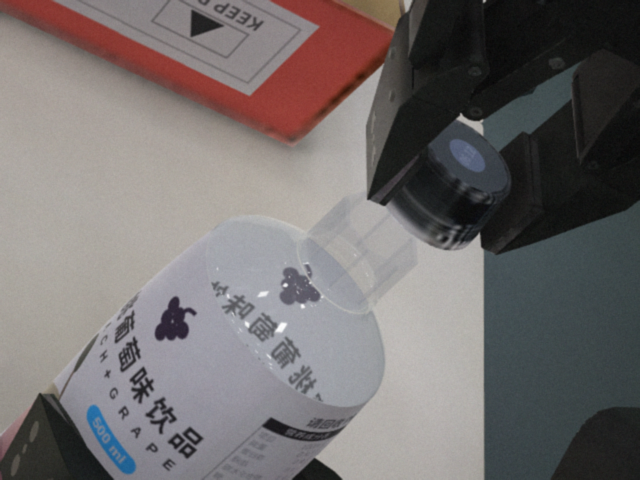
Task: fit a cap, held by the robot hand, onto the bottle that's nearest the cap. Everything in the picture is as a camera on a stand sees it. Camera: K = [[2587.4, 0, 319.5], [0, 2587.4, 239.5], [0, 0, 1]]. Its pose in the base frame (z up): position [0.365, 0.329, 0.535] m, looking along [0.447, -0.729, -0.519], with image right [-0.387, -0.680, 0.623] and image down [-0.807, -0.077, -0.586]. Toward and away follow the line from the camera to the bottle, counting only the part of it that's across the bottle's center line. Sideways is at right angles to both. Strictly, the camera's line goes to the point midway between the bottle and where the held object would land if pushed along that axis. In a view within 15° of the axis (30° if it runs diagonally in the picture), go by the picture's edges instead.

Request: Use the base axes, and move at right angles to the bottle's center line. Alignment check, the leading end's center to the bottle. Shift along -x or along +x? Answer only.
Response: -x
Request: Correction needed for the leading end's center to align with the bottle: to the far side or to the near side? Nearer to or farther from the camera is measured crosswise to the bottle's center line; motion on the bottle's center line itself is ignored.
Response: near side
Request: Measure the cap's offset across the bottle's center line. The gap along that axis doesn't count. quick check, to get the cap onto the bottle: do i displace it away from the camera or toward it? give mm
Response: toward the camera, 8 mm
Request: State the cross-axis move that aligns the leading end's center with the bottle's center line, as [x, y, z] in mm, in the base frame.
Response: [-1.8, 8.8, 0.0]
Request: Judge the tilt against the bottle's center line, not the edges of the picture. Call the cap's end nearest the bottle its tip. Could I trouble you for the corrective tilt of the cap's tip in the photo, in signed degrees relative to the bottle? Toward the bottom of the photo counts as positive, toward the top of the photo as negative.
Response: -5°
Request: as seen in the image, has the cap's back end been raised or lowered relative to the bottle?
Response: it's been raised.
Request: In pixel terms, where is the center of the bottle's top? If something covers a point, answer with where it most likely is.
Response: (382, 229)
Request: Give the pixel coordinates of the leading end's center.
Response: (423, 205)
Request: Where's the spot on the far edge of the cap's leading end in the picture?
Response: (445, 185)
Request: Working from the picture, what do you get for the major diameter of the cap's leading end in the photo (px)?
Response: 119 px
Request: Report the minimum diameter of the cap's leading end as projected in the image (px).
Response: 60 px
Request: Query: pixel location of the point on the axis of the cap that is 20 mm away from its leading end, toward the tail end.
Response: (467, 156)
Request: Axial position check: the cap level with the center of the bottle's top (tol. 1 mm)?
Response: no
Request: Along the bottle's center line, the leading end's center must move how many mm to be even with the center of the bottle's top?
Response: 9 mm
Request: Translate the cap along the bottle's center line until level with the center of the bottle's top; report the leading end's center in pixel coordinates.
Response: (401, 226)
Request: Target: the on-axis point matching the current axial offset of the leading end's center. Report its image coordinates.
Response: (404, 208)
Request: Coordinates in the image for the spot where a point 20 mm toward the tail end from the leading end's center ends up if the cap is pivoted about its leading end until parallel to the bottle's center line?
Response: (472, 160)
